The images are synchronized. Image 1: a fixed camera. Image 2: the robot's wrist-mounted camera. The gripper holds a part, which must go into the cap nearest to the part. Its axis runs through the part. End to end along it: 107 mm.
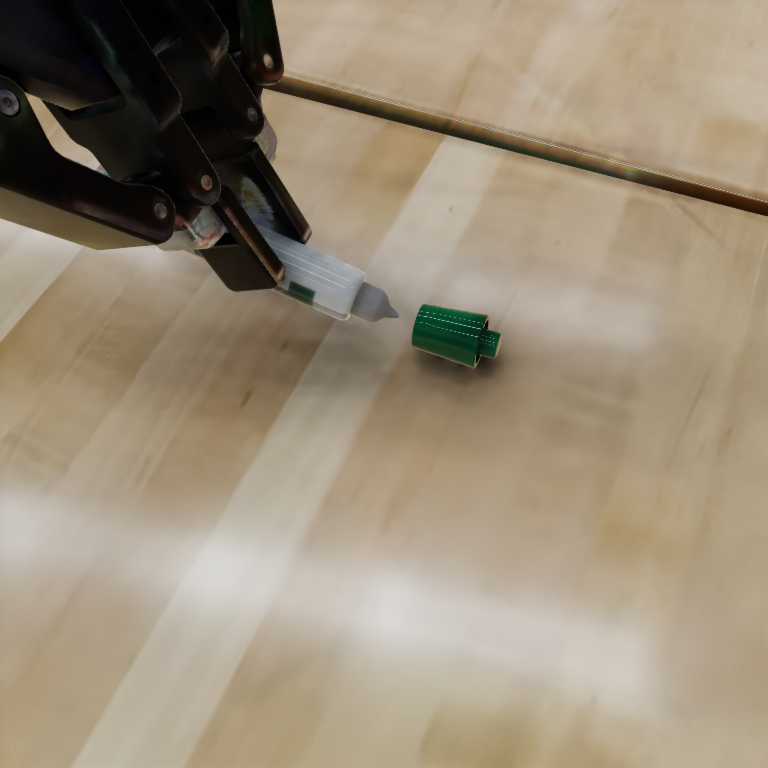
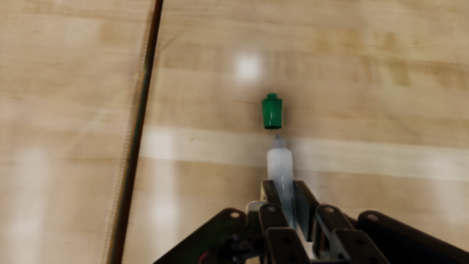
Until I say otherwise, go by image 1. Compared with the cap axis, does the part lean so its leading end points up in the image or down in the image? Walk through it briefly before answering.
Leading end at (398, 316)
30 mm back along its center line: (314, 279)
If it were straight, that would be at (314, 294)
The difference has a component of 14.7 px up in the image
At about 3.04 px/mm, that's 14.7 / 3.04 = 4.8 mm
Its rear end leans asin(4.8 / 30) = 9° that way, so its leading end points down in the image
=> Down
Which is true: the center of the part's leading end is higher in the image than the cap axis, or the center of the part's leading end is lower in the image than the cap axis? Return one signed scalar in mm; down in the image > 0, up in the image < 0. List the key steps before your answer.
Leading end at (398, 316), cap at (418, 325)
Gap along the axis ≈ 5.8 mm
Pushed straight in, it lands at (415, 321)
Its miss has a component of 3.3 px up in the image
Scale that way ≈ 3.06 px/mm
Offset = 3.3 / 3.06 = 1.1 mm
=> -1.1
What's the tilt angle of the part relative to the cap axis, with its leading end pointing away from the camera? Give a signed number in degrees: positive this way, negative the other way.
11
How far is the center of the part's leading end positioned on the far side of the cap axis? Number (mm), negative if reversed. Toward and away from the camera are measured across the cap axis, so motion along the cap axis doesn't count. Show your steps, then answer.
Image 1: leading end at (398, 316), cap at (418, 325)
Image 2: leading end at (277, 133), cap at (272, 127)
Let g be the gap along the axis, d the offset away from image 1's camera, and s the offset downward in image 1
s ≈ -1.1 mm
In image 1 it looks 6.9 mm out along the axis: 0.98 g - 0.19 d = 6.9
In image 2 it looks 3.7 mm across the axis (right is positive): -0.73 d + 0.68 s = 3.7
Solving: g = 5.9 mm, d = -6.1 mm
=> -6.1
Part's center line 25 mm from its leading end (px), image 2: (279, 164)
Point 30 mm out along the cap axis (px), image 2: (273, 165)
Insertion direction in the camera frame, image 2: [0.01, -0.98, 0.21]
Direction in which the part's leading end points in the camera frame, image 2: [0.02, -0.89, 0.45]
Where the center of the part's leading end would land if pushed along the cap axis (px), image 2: (277, 126)
